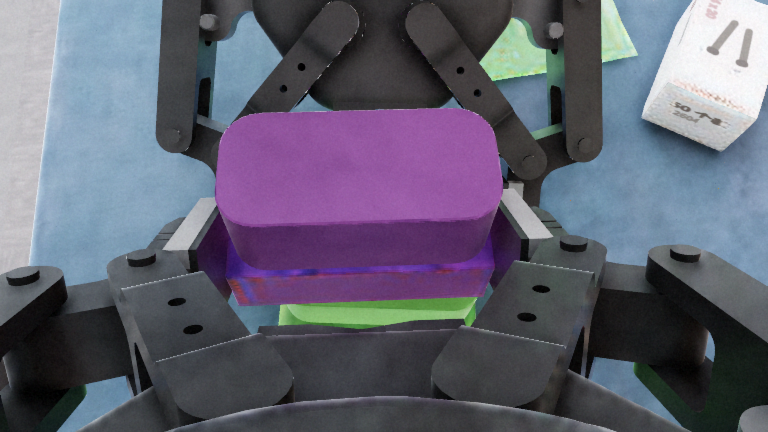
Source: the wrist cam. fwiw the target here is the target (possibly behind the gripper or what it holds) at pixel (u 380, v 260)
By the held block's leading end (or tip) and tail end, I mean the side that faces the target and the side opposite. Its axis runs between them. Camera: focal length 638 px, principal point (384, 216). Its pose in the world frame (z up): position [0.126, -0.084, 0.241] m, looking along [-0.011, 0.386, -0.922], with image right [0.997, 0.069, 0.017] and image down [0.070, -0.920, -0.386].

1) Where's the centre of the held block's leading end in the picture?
(360, 247)
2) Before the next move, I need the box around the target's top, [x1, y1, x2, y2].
[279, 214, 481, 311]
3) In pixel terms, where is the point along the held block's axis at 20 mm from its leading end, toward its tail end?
(359, 212)
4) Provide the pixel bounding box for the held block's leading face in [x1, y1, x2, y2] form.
[238, 193, 484, 307]
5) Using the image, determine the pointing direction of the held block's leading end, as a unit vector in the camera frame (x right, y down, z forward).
[-0.02, 0.48, 0.88]
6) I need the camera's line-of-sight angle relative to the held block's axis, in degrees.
26
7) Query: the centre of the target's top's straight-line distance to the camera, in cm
19.2 cm
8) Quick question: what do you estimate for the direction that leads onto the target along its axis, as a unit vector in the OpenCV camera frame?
[-0.02, 0.39, 0.92]
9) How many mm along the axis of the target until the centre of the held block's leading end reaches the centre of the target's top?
18.2 mm
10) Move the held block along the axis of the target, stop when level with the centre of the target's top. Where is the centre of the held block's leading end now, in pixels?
(361, 268)
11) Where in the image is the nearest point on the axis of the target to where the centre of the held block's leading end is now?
(381, 239)
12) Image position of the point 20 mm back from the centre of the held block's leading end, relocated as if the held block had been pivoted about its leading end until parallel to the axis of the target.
(359, 219)
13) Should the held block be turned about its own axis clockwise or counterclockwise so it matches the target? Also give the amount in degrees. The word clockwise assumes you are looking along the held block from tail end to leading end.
4° clockwise
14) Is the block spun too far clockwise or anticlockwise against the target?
anticlockwise
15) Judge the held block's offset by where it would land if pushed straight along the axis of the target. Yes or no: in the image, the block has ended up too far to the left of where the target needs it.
Yes
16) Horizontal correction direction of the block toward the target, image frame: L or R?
R
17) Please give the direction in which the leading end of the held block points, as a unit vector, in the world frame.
[0.00, -0.10, -0.99]
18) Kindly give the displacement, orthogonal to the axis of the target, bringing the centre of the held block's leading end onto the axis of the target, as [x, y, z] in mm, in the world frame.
[5.5, 2.7, 0.0]
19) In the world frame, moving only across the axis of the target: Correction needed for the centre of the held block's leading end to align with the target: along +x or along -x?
+x
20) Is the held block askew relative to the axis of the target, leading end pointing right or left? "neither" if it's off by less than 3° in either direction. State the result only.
neither
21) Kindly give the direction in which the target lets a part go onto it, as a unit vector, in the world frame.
[0.00, 0.00, -1.00]
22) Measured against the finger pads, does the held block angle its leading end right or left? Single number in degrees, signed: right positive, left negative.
0
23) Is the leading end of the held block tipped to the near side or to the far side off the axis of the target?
Near side
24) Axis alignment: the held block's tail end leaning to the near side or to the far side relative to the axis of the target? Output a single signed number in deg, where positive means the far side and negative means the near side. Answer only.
6
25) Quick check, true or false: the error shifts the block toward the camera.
True
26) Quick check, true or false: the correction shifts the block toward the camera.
False
